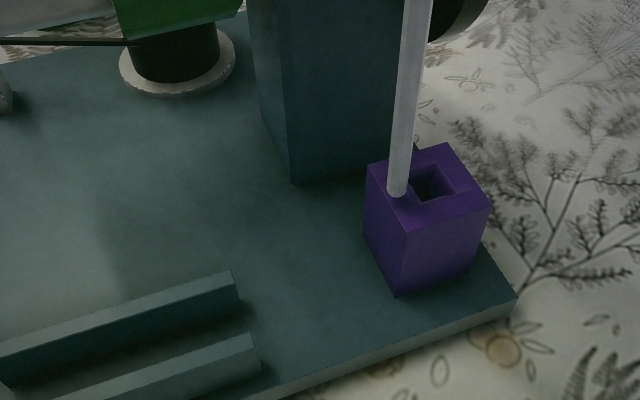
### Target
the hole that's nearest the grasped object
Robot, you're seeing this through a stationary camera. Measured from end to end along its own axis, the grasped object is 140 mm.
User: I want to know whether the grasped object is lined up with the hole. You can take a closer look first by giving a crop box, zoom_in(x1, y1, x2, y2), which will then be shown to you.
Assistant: zoom_in(260, 30, 500, 270)
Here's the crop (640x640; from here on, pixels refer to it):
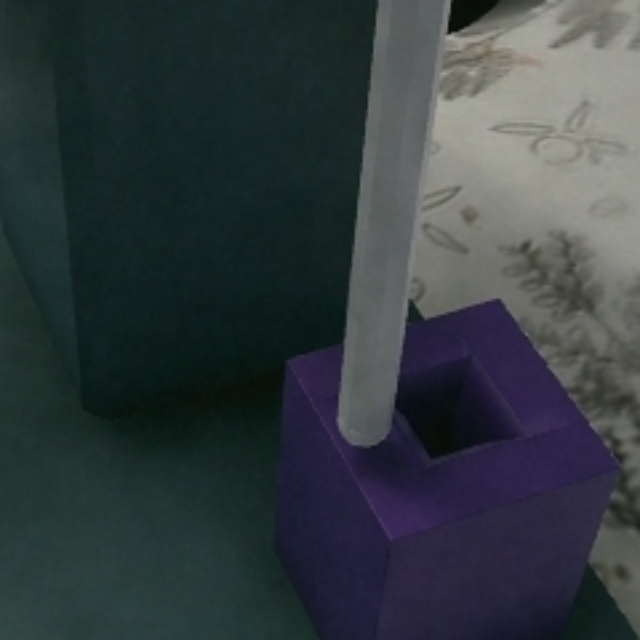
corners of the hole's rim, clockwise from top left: (376, 387), (471, 359), (522, 434), (424, 465)
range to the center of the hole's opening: 16.0 cm
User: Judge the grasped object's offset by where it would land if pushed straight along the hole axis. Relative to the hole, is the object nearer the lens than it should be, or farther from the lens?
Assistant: Nearer
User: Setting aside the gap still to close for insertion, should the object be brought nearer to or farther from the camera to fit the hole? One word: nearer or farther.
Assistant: farther
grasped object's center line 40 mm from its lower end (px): (400, 116)
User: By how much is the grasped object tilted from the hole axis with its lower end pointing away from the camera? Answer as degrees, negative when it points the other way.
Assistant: 0
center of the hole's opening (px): (448, 410)
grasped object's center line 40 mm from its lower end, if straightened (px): (405, 118)
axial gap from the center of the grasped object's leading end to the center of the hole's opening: 3 mm
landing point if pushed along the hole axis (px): (360, 454)
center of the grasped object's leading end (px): (362, 437)
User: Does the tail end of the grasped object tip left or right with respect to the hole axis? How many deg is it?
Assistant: left, 1 degree
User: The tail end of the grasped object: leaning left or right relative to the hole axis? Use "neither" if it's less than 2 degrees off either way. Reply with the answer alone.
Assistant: neither
